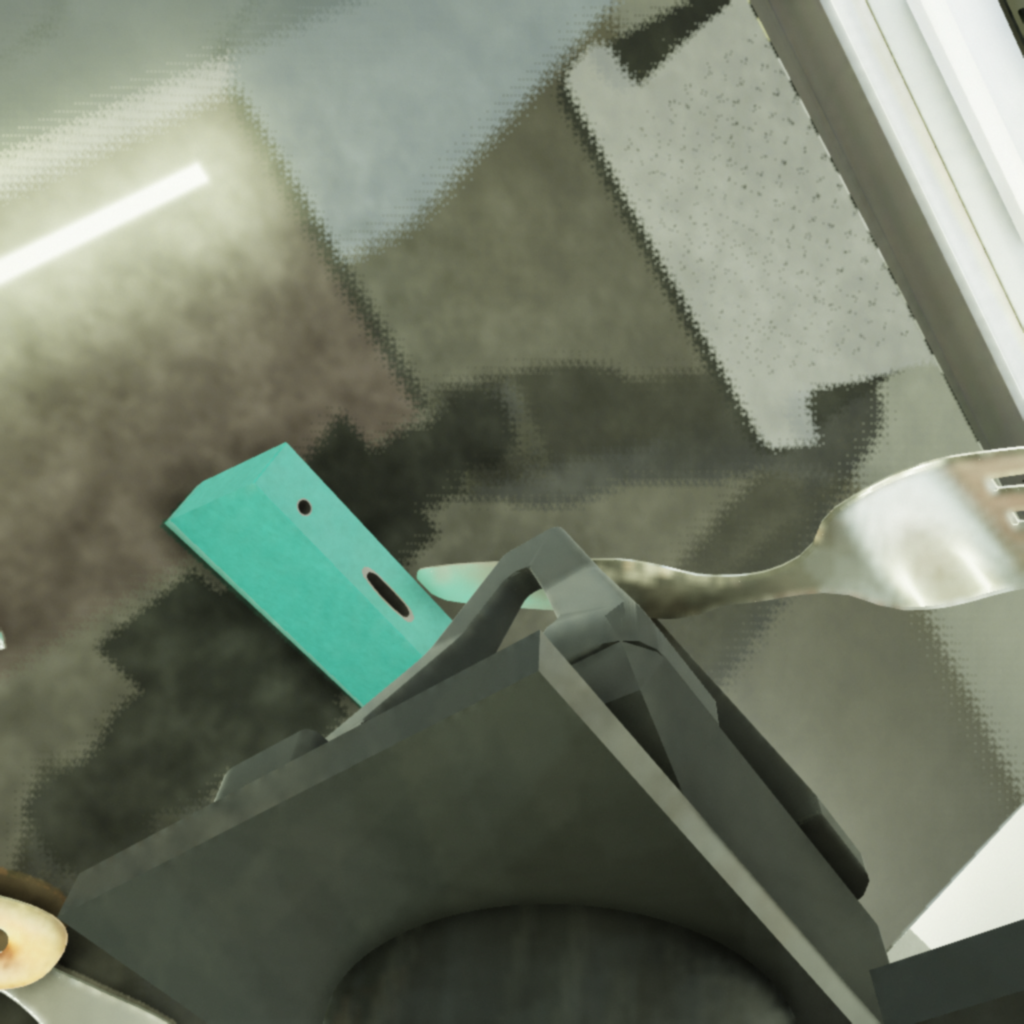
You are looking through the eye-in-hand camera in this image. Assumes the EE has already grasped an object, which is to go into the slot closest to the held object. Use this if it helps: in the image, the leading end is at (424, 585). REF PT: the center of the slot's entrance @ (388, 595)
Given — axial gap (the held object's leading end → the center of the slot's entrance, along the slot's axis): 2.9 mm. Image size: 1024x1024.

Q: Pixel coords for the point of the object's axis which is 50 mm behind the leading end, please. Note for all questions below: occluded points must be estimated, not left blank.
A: (543, 582)
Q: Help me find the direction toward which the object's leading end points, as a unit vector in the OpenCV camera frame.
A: [-0.58, 0.07, 0.81]
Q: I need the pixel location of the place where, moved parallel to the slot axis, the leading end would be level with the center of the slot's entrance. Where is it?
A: (417, 587)
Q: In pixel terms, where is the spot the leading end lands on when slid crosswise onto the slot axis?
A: (395, 592)
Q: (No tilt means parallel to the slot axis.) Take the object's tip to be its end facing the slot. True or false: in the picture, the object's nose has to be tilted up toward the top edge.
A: False
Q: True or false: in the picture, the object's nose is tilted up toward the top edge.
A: True
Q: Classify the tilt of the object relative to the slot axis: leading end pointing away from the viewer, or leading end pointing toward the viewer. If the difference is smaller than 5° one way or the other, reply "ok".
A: Away
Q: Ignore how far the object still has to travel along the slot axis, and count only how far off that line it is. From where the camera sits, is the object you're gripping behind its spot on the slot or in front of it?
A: Behind
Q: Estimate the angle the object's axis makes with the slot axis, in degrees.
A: 16°
